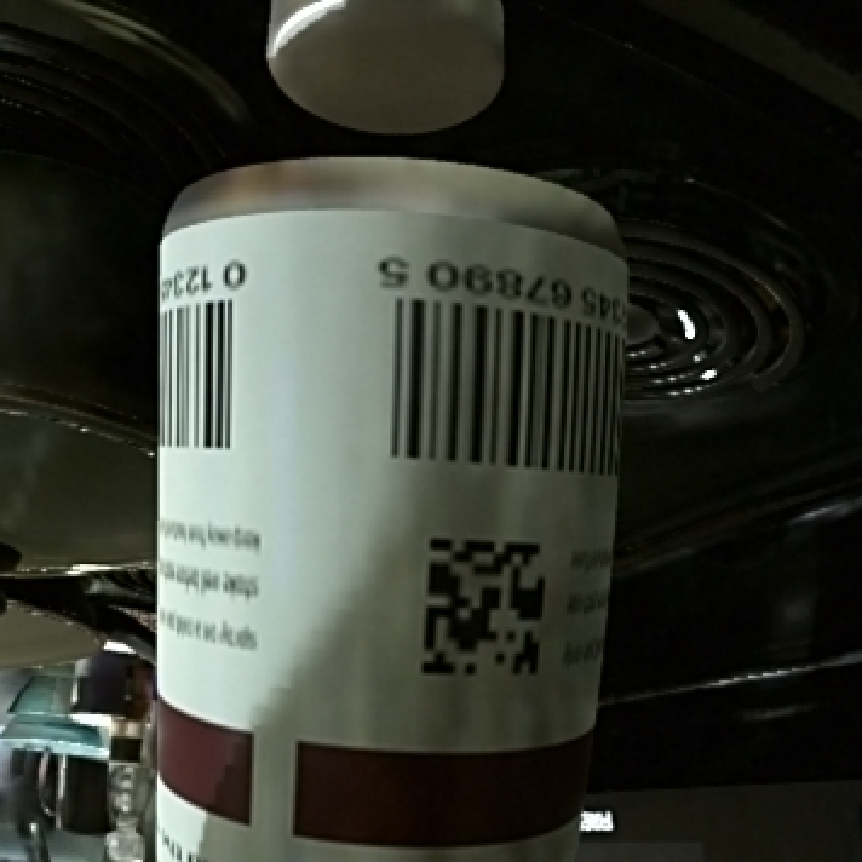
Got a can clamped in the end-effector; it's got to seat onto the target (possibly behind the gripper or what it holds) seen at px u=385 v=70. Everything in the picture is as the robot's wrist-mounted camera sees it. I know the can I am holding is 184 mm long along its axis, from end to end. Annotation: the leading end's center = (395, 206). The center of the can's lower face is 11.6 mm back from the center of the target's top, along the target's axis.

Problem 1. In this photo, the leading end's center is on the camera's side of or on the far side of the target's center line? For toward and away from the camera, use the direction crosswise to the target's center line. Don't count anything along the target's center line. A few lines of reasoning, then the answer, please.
Leading end at (395, 206), target at (385, 70)
Gap along the axis ≈ 11.6 mm
Pushed straight on, it lands at (398, 131)
Its miss has a component of 59.6 px away from the camera
Scale that way ≈ 5.18 px/mm
Offset = 59.6 / 5.18 = 11.5 mm
=> Far side
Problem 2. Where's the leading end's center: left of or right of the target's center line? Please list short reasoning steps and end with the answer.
Leading end at (395, 206), target at (385, 70)
Gap along the axis ≈ 11.6 mm
Pushed straight on, it lands at (398, 131)
Its miss has a component of 14.6 px right
Scale that way ≈ 8.83 px/mm
Offset = 14.6 / 8.83 = 1.7 mm
=> Right
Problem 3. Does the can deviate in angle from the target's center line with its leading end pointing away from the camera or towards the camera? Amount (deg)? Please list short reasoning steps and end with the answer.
If it were straight, the can would be seen about 55° from end-on
It's seen about 78° from end-on
Its back end leans 78 - 55 = 23° away from the camera, so its leading end points towards the camera
=> Towards, 23 deg
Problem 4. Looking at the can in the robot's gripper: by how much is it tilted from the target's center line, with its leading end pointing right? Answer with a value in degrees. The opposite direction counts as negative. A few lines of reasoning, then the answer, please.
Leading end at (395, 206)
50 mm back along its center line: (381, 621)
If it were straight, that would be at (370, 612)
The difference has a component of 13.5 px right
At about 9.03 px/mm, that's 13.5 / 9.03 = 1.5 mm
Its back end leans asin(1.5 / 50) = 2° that way, so its leading end points left
=> -2
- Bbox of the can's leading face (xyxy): [175, 153, 617, 244]
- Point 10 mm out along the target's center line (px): (383, 136)
